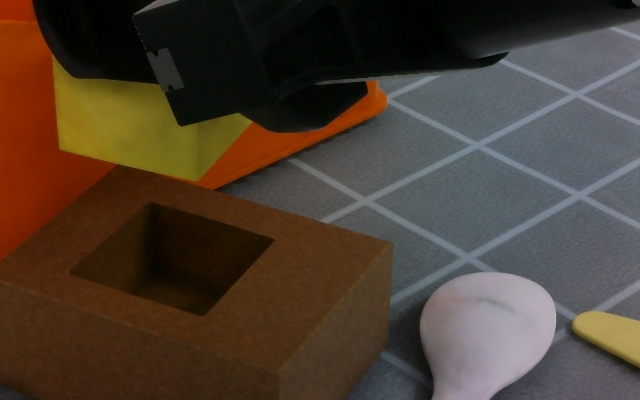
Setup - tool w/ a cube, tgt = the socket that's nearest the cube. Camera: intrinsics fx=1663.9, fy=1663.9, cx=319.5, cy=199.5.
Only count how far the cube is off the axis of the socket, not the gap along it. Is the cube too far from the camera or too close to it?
Too far from the camera, by 1.1 mm.
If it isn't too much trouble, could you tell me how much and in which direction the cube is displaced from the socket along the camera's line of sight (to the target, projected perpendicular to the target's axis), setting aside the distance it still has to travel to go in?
1.1 mm away from the camera
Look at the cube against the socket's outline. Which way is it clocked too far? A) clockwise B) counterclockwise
B
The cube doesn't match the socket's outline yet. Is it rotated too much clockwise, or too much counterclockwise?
It's rotated too much counterclockwise.
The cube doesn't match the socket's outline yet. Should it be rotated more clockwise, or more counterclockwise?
It should be rotated more clockwise.
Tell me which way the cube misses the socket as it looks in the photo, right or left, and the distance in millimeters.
Left, 1.9 millimeters
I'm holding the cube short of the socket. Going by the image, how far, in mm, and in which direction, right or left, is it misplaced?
1.9 mm, left
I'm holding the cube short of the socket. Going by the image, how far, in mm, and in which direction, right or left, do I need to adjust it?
1.9 mm, right
